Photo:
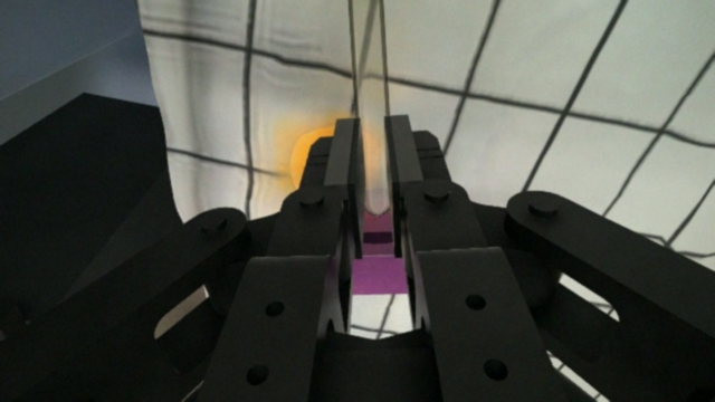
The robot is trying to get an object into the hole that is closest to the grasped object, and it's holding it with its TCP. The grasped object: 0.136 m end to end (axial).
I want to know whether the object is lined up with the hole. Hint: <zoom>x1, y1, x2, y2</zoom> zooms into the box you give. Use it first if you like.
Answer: <zoom>230, 90, 470, 330</zoom>
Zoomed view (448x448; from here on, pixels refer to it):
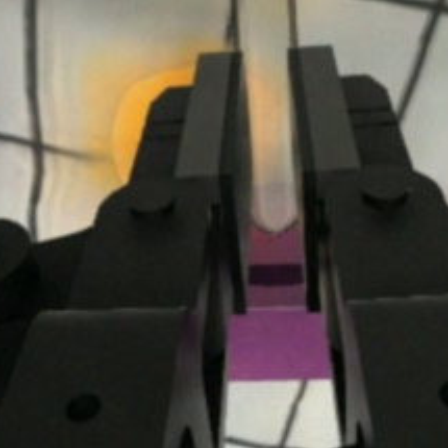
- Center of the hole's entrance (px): (277, 275)
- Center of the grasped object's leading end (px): (275, 233)
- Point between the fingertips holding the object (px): (269, 125)
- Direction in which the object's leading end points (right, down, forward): [0.07, 0.92, 0.40]
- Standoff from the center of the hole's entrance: 14 mm
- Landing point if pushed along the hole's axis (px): (278, 293)

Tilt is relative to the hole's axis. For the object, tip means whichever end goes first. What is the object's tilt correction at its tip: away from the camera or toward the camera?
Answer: The tip needs 12.7° away from the camera.

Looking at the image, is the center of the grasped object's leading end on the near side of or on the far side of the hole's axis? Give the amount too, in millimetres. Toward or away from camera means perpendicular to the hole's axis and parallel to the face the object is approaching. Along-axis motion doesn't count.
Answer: 5 mm to the near side

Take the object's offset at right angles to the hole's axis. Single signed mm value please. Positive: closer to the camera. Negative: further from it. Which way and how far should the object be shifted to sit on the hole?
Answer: -5
